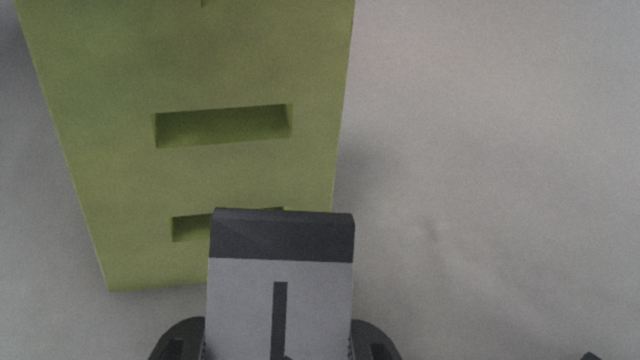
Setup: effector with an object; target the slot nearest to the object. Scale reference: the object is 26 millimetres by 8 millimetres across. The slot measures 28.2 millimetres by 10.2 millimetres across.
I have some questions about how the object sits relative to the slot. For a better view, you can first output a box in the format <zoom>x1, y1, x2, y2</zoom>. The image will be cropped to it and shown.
<zoom>50, 10, 400, 360</zoom>
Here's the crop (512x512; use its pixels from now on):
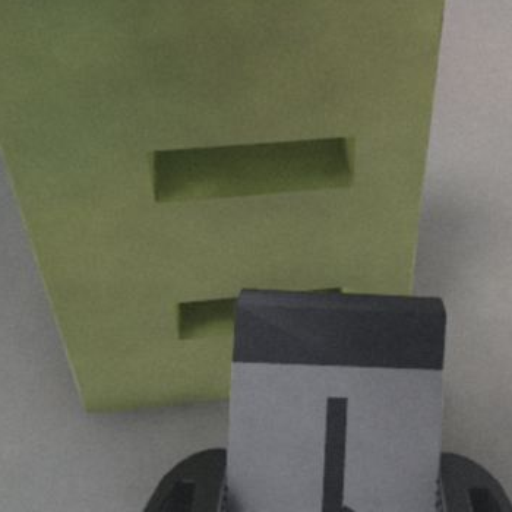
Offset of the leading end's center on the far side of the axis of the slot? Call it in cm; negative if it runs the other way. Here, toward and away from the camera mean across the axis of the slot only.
0.05
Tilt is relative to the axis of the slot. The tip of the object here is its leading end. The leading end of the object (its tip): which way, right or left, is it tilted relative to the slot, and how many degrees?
Right, 11°
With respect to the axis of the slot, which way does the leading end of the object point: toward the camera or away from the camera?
Toward
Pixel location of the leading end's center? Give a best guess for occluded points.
[341, 292]
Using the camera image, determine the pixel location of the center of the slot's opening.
[254, 170]
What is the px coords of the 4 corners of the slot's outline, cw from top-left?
[146, 151], [355, 136], [353, 187], [155, 203]
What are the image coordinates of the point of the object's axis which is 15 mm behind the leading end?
[335, 411]
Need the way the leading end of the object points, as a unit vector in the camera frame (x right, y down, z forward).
[0.04, -1.00, 0.04]
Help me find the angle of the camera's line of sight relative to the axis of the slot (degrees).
46
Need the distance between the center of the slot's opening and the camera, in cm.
14.5 cm
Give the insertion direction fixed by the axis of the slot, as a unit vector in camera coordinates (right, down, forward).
[-0.17, -0.76, 0.63]
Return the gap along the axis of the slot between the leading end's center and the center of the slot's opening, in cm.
2.29
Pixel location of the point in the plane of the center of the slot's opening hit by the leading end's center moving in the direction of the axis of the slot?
[319, 164]
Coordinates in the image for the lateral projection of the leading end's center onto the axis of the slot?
[268, 300]
